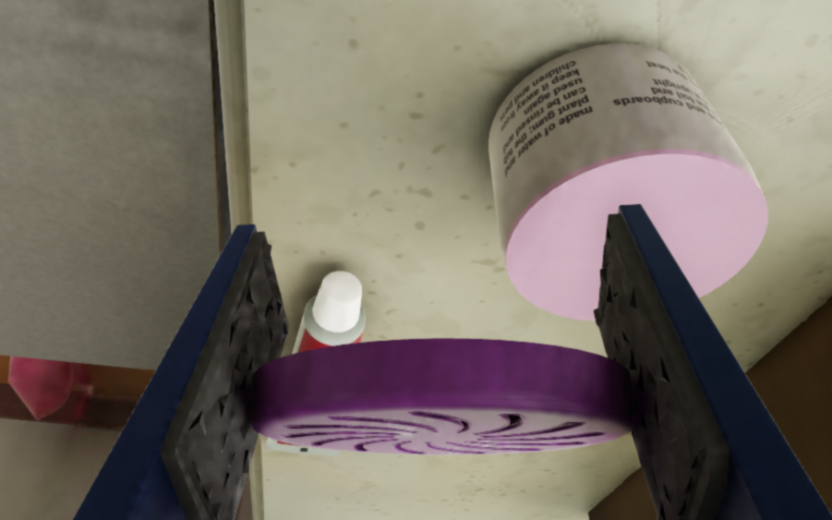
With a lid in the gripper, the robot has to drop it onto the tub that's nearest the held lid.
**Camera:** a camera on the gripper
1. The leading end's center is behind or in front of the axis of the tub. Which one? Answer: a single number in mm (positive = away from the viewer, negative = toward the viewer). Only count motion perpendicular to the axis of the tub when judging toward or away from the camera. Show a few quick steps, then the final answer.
Leading end at (435, 387), tub at (630, 249)
Gap along the axis ≈ 43.4 mm
Pushed straight on, it lands at (426, 210)
Its miss has a component of 77.8 px toward the viewer
Scale that way ≈ 3.0 px/mm
Offset = 77.8 / 3.0 = 25.9 mm
=> -25.9
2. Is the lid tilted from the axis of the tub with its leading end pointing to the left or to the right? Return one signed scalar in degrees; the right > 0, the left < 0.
5
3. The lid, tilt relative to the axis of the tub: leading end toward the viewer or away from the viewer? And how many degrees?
18° toward
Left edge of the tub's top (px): (506, 272)
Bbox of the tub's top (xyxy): [506, 153, 767, 321]
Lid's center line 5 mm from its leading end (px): (436, 416)
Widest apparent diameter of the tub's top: 267 px
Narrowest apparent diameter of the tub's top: 157 px
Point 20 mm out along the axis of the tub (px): (655, 320)
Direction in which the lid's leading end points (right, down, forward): [0.02, -0.91, 0.42]
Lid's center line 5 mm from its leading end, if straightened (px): (436, 413)
